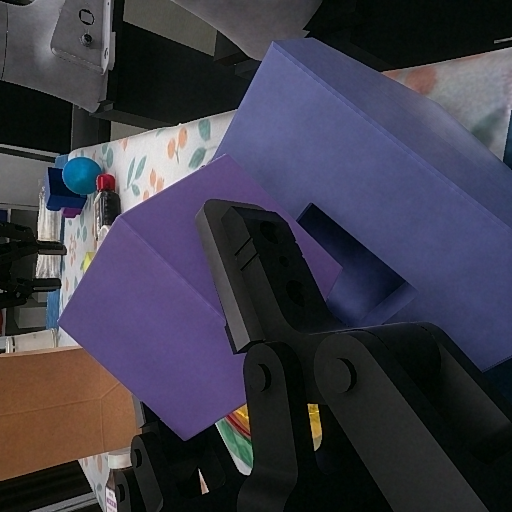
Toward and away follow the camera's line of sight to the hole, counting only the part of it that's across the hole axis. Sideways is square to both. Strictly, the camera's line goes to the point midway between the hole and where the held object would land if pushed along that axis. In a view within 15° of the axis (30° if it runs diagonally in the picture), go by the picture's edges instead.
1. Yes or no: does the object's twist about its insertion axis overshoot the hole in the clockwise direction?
Yes
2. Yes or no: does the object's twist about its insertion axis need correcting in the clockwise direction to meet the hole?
No
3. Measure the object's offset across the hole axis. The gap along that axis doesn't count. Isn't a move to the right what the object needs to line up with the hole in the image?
Yes
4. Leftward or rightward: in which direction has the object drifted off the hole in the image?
Leftward
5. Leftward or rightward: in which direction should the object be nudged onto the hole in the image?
Rightward
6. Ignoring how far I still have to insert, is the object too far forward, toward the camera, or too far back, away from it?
It's too far forward.
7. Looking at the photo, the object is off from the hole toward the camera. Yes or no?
Yes
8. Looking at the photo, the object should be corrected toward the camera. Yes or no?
No
